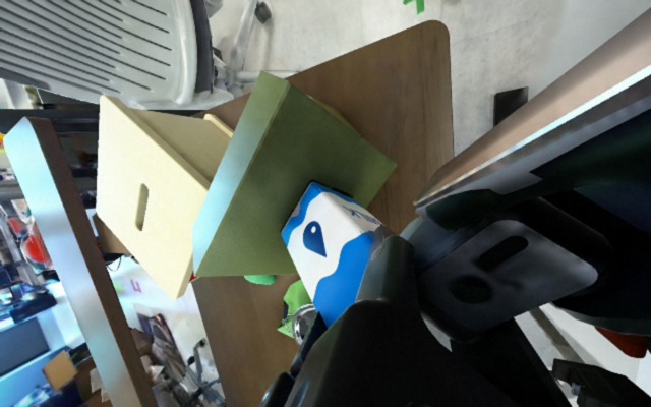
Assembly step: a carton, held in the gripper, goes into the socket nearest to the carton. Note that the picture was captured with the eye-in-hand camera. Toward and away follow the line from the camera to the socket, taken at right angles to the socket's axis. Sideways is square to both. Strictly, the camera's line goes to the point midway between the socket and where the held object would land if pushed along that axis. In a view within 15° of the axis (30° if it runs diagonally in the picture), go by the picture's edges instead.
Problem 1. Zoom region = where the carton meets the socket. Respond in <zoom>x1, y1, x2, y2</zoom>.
<zoom>200, 160, 370, 330</zoom>
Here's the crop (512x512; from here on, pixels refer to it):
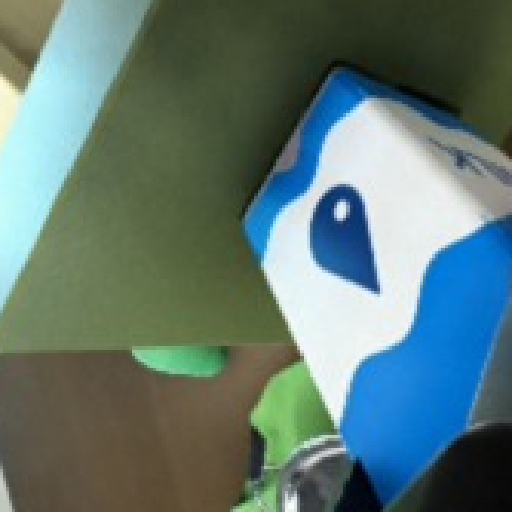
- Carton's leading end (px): (354, 168)
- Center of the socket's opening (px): (356, 162)
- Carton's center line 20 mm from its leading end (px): (400, 226)
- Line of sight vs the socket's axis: 49°
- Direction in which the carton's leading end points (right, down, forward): [-0.46, -0.50, 0.73]
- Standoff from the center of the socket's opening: 2.2 mm
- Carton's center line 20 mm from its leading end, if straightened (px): (403, 231)
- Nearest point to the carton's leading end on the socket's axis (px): (361, 168)
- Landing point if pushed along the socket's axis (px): (349, 162)

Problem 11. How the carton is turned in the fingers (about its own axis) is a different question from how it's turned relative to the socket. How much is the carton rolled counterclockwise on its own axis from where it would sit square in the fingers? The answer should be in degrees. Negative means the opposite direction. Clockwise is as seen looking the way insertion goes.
2

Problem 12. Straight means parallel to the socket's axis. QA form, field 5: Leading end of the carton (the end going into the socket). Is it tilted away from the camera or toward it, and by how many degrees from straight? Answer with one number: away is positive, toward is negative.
5°

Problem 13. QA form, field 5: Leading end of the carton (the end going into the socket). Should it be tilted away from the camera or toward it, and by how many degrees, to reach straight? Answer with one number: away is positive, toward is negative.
-5°

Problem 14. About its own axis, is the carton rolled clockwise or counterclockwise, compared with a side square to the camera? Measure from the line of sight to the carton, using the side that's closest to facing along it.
Counterclockwise

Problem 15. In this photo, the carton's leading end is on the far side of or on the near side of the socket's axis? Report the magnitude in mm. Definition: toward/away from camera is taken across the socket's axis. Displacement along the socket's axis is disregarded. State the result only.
1.4 mm to the near side

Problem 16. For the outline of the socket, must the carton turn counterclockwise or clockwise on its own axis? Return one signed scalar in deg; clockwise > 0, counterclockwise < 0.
-1

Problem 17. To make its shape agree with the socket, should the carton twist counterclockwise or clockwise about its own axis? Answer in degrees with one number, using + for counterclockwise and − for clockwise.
1
